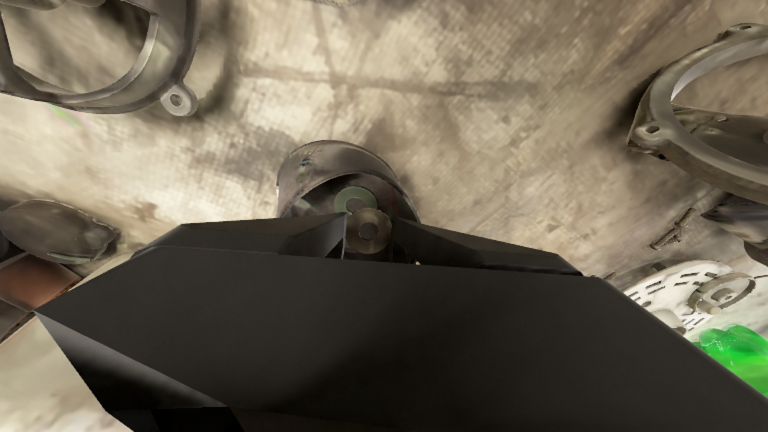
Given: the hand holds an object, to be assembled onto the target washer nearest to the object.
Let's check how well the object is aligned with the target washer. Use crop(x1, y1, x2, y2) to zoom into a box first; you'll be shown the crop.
crop(310, 150, 430, 270)
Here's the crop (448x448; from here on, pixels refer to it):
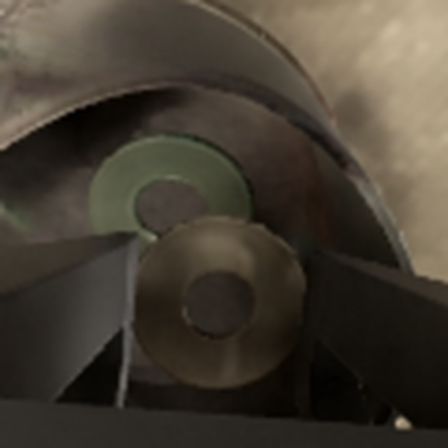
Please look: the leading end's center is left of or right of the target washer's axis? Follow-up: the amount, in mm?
7.1 mm right
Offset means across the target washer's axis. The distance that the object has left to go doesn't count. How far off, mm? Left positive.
-7.1 mm
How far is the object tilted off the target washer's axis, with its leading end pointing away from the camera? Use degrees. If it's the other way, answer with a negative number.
+20
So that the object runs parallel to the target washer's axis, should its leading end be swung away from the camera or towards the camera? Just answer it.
towards
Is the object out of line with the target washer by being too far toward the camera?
Yes
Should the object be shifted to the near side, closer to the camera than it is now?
No
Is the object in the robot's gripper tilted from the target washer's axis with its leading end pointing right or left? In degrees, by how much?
1 degree right
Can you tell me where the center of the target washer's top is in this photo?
[172, 211]
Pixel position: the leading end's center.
[218, 300]
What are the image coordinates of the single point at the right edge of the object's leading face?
[307, 303]
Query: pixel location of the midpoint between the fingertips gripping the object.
[220, 287]
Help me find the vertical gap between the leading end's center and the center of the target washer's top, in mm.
26.6
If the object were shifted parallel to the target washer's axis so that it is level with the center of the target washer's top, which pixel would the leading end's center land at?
[217, 198]
